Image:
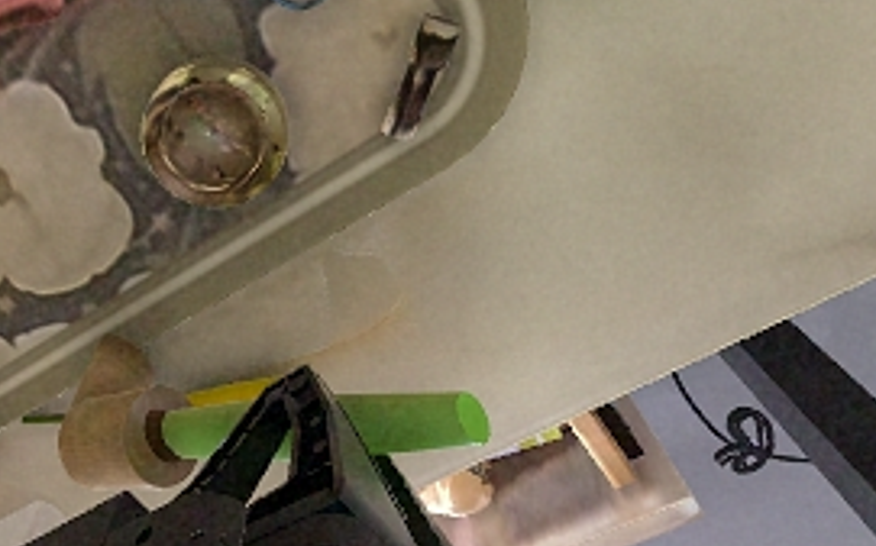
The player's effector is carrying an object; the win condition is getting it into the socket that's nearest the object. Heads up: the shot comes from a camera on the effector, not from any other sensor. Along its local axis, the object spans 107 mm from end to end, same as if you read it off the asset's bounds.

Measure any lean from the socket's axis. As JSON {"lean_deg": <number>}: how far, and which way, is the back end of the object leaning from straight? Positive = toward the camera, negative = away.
{"lean_deg": 7}
